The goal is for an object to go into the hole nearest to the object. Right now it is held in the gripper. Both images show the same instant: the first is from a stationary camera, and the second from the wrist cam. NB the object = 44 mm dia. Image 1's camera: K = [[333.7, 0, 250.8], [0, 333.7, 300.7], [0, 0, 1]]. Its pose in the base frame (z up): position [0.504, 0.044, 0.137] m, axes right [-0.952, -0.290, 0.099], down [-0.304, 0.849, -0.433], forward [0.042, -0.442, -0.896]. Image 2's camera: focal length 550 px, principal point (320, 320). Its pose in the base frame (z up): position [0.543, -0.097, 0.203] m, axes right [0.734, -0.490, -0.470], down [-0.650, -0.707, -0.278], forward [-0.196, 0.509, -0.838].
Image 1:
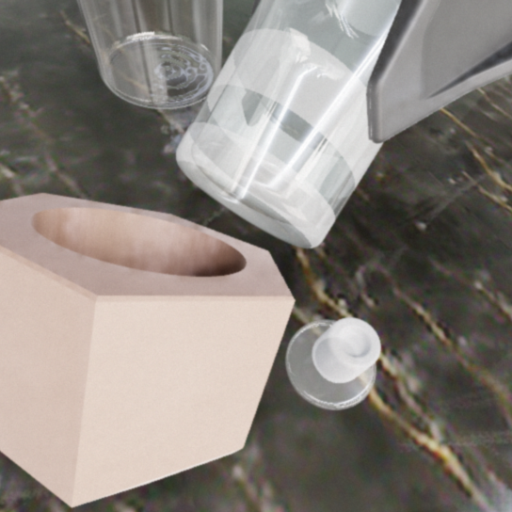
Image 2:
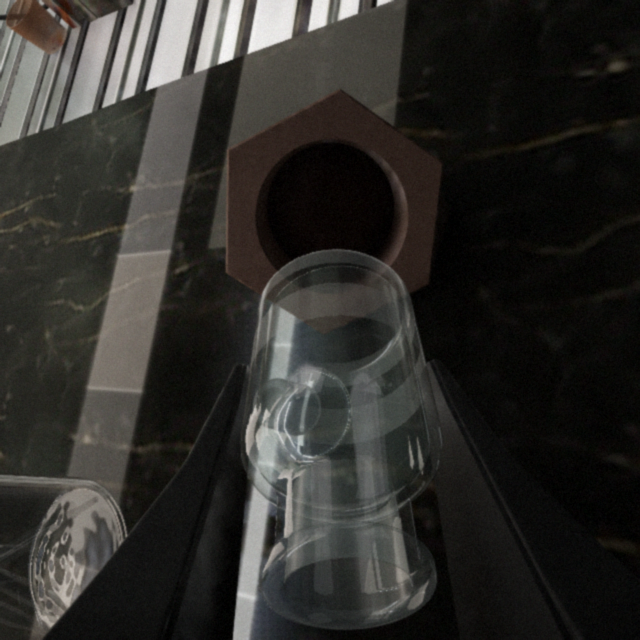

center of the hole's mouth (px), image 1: (150, 237)
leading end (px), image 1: (244, 210)
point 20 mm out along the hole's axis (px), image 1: (166, 143)
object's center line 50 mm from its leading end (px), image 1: (345, 39)
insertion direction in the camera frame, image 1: [-0.27, 0.90, 0.35]
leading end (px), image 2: (334, 310)
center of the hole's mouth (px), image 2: (331, 219)
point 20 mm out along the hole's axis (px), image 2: (332, 227)
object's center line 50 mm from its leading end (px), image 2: (341, 448)
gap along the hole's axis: 10 mm
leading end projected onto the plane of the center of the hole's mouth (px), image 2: (334, 302)
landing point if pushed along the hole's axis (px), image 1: (235, 244)
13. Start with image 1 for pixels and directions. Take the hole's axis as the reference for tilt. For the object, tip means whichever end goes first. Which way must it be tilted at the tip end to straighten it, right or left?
right
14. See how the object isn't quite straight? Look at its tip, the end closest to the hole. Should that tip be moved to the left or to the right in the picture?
Right
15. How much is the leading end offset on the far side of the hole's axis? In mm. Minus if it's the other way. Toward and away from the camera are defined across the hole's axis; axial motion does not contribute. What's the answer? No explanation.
14
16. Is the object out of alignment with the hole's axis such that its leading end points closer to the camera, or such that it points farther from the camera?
closer
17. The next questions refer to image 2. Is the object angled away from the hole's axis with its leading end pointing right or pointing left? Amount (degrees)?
left, 1 degree
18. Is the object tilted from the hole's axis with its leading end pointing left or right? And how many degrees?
left, 1 degree
